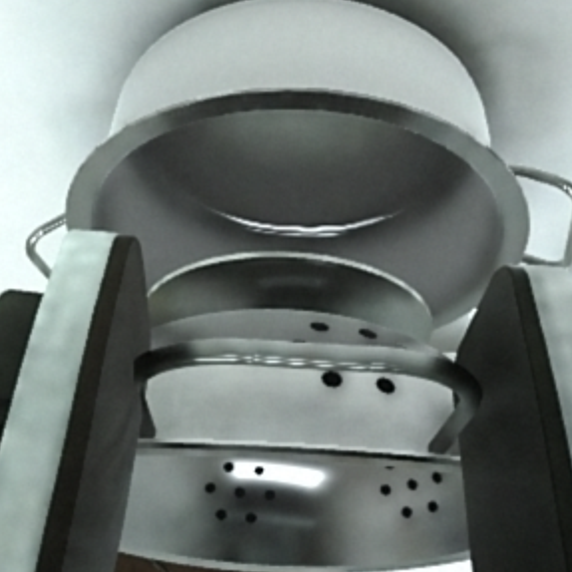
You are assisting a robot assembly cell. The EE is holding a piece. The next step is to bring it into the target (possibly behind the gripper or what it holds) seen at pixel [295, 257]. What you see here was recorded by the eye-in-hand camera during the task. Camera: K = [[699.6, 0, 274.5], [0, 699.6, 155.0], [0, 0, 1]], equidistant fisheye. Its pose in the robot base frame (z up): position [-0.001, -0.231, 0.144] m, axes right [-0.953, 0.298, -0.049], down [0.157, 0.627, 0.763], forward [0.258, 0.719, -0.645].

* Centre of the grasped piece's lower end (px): (286, 331)
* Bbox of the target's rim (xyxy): [88, 112, 505, 345]
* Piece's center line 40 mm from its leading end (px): (275, 534)
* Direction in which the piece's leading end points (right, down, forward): [0.05, -0.75, 0.66]
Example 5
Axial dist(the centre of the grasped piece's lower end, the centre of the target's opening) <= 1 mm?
No
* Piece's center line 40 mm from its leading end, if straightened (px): (276, 535)
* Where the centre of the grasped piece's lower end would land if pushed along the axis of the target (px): (289, 246)
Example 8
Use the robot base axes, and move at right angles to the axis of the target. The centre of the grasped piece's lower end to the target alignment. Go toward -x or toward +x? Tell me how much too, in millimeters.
0 mm
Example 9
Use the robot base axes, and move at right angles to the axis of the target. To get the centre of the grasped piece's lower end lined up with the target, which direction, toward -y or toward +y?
+y
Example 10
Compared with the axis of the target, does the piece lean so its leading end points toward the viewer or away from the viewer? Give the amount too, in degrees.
Away, 1°
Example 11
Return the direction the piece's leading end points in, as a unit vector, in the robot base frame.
[0.01, 0.02, -1.00]
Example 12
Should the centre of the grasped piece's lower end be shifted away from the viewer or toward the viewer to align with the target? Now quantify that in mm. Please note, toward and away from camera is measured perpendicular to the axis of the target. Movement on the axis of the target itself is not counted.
Away, 5 mm
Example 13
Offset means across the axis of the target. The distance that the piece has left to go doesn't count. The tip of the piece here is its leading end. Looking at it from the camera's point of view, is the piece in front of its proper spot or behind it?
front
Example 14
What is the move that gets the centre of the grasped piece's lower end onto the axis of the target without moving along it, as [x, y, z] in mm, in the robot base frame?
[0.1, 4.8, 0.0]
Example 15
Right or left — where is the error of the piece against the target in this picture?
Left
